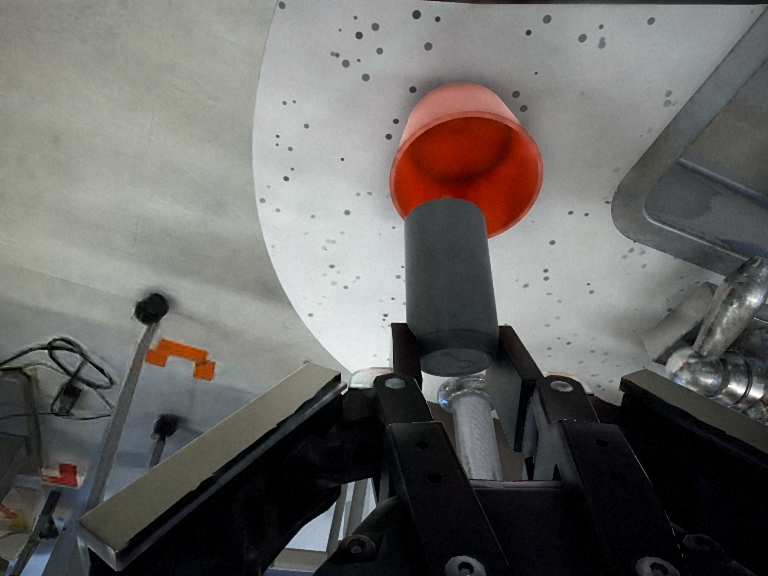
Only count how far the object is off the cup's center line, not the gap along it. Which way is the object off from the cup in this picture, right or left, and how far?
Left, 9.2 mm
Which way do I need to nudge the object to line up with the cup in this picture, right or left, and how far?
Right, 9.2 mm
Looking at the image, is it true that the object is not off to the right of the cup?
Yes
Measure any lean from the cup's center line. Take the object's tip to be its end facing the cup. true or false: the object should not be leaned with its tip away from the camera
false
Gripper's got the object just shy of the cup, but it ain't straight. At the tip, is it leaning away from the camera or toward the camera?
Toward
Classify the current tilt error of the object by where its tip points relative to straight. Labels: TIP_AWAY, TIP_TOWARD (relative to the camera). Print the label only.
TIP_TOWARD
